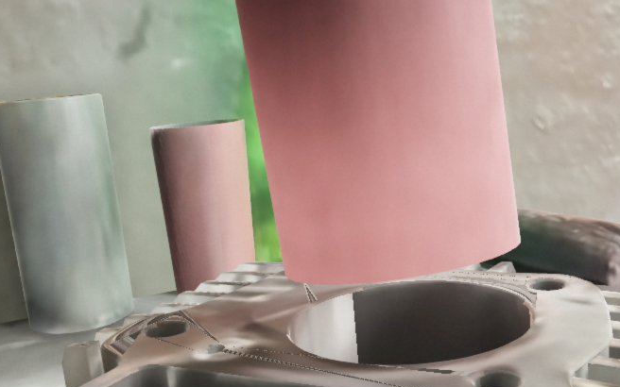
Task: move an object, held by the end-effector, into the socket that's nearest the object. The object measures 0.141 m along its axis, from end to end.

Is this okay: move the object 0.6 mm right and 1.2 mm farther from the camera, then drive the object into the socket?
Not yet. That move goes the wrong way. Tilt the object's rear end 4° right and 4° closer to the camera, pivoting on its lower end. Move the object 0.6 mm right and 1.2 mm closer to the camera. Then slide it straight in.
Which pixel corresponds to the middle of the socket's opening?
(409, 316)
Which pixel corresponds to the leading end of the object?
(401, 254)
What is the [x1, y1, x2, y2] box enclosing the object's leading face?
[285, 230, 520, 284]
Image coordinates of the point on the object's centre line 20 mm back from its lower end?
(386, 153)
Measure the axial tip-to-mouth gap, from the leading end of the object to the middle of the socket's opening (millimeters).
12.4
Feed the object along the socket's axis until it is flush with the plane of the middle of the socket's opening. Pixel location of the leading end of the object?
(405, 314)
